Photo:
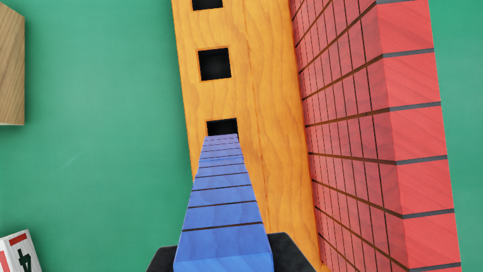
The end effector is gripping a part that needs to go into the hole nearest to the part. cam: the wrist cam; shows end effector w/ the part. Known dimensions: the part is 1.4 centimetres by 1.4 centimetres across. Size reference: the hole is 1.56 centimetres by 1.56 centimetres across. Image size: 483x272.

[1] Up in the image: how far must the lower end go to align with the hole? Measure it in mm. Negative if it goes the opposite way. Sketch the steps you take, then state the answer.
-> Lower end at [222, 150], hole at [223, 134]
Gap along the axis ≈ 33.0 mm
Pushed straight in, it lands at [222, 149]
Its miss has a component of 15.3 px down in the image
Scale that way ≈ 1.98 px/mm
Offset = 15.3 / 1.98 = 7.7 mm
Answer: 7.7
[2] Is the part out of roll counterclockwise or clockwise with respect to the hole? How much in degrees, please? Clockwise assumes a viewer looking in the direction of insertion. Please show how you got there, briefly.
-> Across its lower end, its midline runs from [206, 152] to [238, 149]
Matched to the hole, that would run from [206, 152] to [238, 148]
So it's rolled about 1° clockwise
Answer: 1° clockwise
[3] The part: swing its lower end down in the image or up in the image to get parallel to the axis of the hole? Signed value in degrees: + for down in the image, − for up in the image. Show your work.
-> Lower end at [222, 150]
50 mm back along its center line: [223, 174]
If it were straight, that would be at [221, 153]
The difference has a component of 21.3 px down in the image
At about 3.04 px/mm, that's 21.3 / 3.04 = 7.0 mm
Its back end leans asin(7.0 / 50) = 8° that way, so its lower end points up in the image
Answer: 8
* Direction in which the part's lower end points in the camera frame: [-0.05, -0.12, 0.99]
